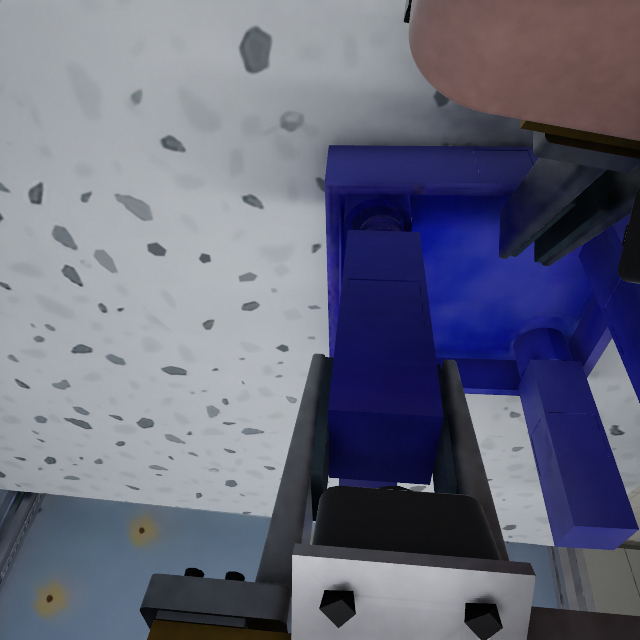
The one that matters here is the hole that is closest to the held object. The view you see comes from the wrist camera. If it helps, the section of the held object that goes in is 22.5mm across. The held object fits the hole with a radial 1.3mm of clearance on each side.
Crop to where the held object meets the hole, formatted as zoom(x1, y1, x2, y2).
zoom(280, 170, 500, 390)
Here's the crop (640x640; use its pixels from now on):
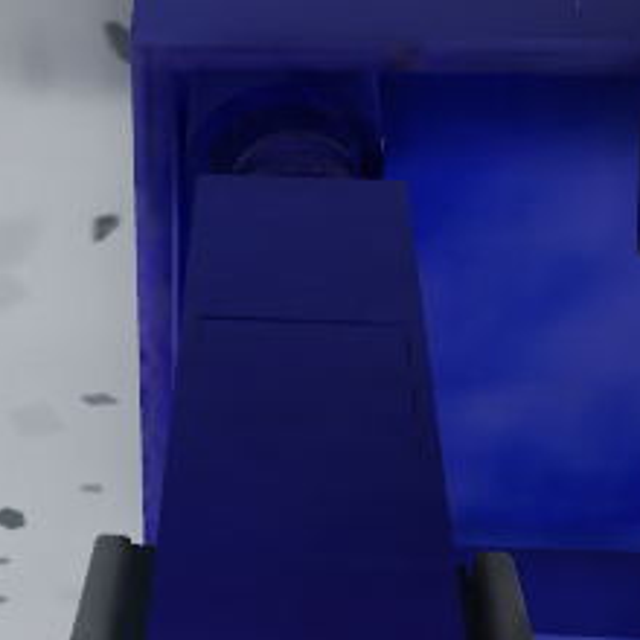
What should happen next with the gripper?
Tilt the held object's back end 10° farther from the camera, pivoting on its leading end. Move the held object 1.8 mm left. Then slide it straight in.
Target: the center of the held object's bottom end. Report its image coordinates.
(295, 185)
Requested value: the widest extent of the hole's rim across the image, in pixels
154
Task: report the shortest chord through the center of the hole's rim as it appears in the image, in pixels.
122
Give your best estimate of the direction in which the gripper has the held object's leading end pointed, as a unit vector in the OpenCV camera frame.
[0.09, -0.61, 0.79]
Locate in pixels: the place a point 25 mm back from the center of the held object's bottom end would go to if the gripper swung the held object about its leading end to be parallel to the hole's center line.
(297, 289)
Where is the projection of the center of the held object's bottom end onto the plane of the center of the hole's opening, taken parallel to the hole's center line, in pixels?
(294, 167)
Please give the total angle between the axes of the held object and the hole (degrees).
10
